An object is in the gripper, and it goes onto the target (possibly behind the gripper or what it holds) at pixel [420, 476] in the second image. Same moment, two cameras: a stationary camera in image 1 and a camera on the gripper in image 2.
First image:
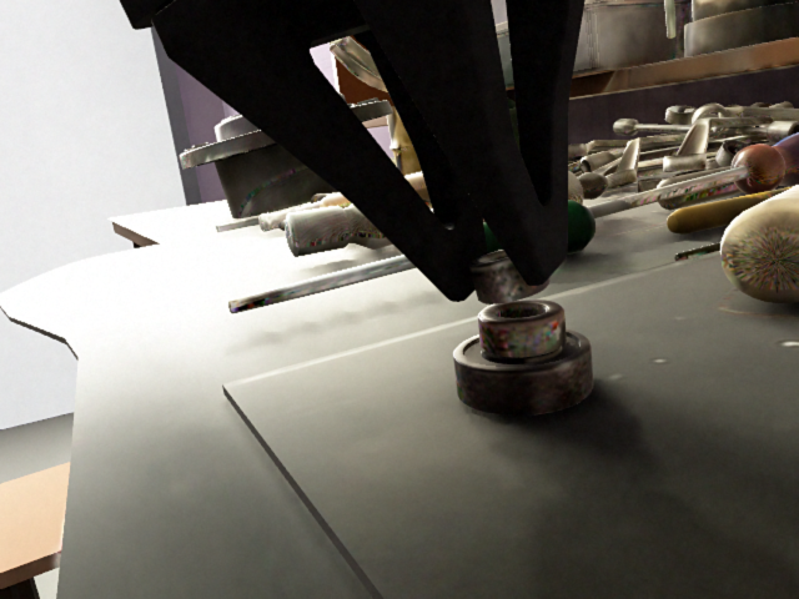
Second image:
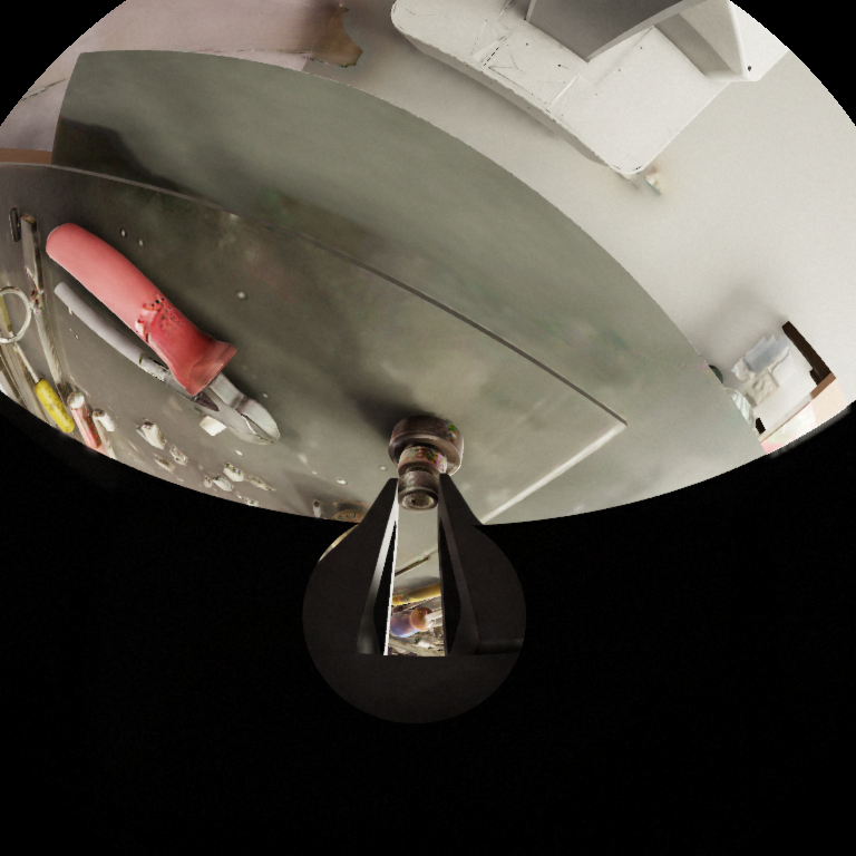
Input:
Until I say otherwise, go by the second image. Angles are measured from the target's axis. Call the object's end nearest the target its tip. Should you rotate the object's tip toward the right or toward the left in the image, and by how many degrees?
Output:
Toward the right, 8.9°
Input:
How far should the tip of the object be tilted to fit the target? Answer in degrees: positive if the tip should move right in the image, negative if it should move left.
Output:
+8.9°
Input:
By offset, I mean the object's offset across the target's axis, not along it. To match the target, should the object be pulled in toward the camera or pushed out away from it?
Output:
Pushed out
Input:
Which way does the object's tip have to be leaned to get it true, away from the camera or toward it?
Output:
Toward
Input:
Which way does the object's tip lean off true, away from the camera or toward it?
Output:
Away
